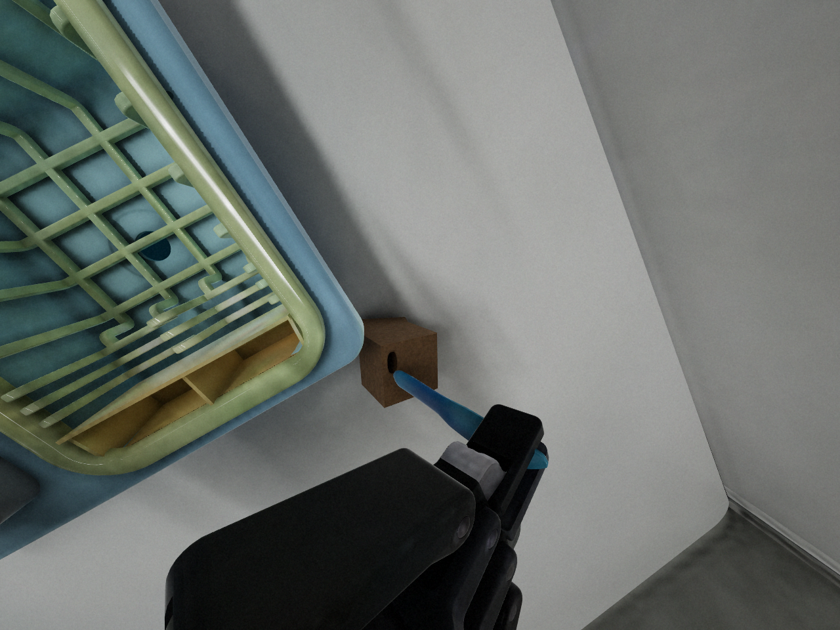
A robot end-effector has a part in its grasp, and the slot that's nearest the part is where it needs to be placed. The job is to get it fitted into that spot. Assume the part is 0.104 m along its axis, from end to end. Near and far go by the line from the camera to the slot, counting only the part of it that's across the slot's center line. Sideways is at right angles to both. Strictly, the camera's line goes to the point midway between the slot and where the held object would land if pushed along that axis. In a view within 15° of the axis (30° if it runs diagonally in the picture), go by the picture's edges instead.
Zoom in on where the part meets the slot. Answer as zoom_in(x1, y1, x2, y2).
zoom_in(360, 320, 460, 420)
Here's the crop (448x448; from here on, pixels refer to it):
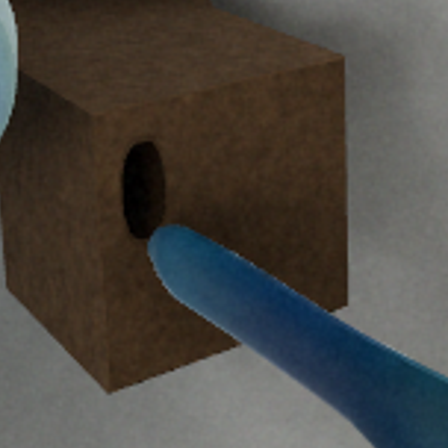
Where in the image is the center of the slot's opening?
(143, 190)
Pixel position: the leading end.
(153, 246)
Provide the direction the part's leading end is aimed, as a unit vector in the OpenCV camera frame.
[-0.61, -0.17, 0.78]
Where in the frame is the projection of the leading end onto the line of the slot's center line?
(165, 205)
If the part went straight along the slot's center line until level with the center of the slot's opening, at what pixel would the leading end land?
(132, 229)
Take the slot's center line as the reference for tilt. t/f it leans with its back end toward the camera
false
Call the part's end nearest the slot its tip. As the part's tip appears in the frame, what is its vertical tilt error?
Tip tilted down
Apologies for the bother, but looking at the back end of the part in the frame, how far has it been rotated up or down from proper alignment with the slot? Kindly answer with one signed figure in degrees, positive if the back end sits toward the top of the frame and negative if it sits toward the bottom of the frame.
+3°
